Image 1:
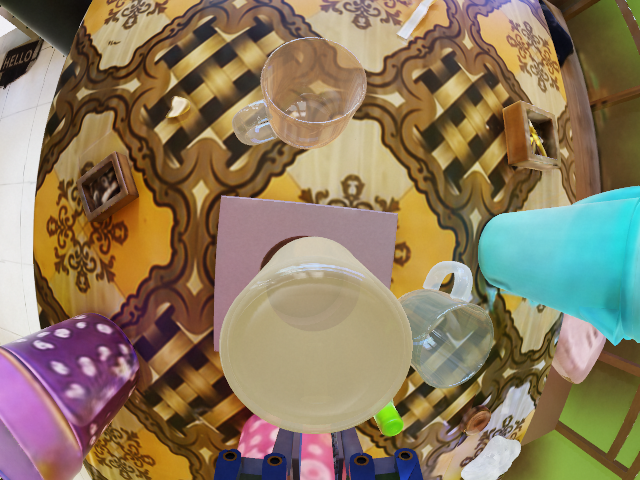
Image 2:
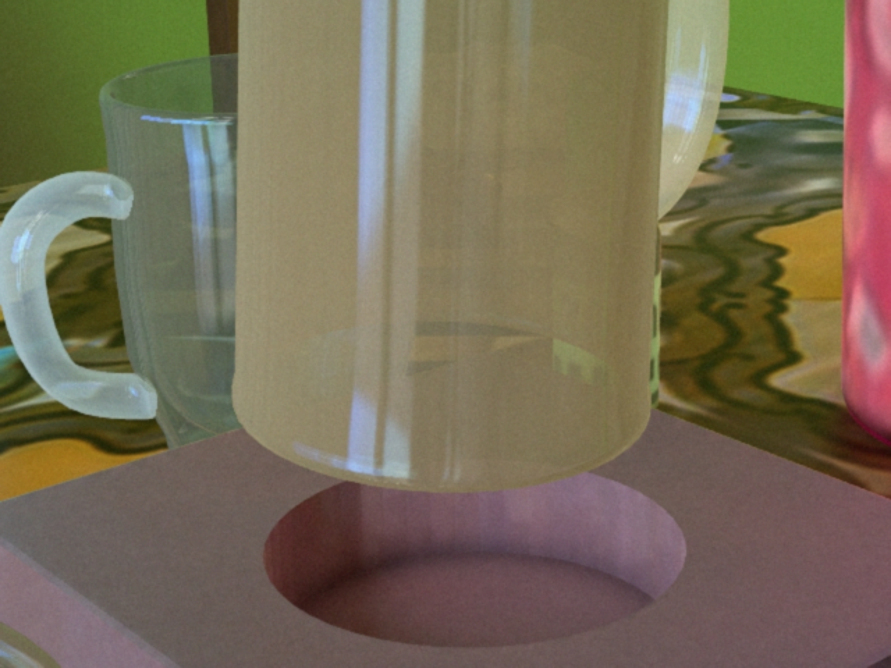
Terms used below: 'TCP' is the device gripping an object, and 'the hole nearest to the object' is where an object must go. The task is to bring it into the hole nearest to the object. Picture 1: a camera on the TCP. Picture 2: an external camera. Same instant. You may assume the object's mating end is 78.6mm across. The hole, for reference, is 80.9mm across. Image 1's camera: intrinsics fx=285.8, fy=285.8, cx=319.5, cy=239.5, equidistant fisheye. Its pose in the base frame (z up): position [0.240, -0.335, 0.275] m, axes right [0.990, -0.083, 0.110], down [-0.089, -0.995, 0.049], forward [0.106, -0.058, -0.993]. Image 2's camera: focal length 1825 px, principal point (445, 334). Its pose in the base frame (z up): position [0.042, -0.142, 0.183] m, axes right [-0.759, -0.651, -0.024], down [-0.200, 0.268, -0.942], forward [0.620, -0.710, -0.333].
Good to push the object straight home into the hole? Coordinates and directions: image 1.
Not yet. Swing the object's back end 4.5 deg right, pivoting on its leading end. Shift the object 6.5 mm left and 1.4 mm down in the image. Then slide it straight in.
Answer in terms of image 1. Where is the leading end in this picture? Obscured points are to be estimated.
(313, 287)
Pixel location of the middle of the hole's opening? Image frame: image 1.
(303, 281)
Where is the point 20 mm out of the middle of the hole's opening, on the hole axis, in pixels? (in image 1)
(304, 286)
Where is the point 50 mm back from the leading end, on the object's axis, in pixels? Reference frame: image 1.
(314, 304)
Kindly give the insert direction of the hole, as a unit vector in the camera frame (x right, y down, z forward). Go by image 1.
[-0.11, -0.05, 0.99]
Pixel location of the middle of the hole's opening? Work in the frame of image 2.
(474, 543)
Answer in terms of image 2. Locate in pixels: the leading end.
(441, 397)
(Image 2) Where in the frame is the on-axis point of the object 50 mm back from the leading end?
(449, 144)
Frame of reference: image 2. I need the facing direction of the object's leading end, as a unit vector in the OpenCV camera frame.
[-0.03, 0.92, 0.39]
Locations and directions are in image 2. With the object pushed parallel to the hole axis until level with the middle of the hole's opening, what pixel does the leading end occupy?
(445, 535)
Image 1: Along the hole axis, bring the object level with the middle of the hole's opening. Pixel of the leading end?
(310, 280)
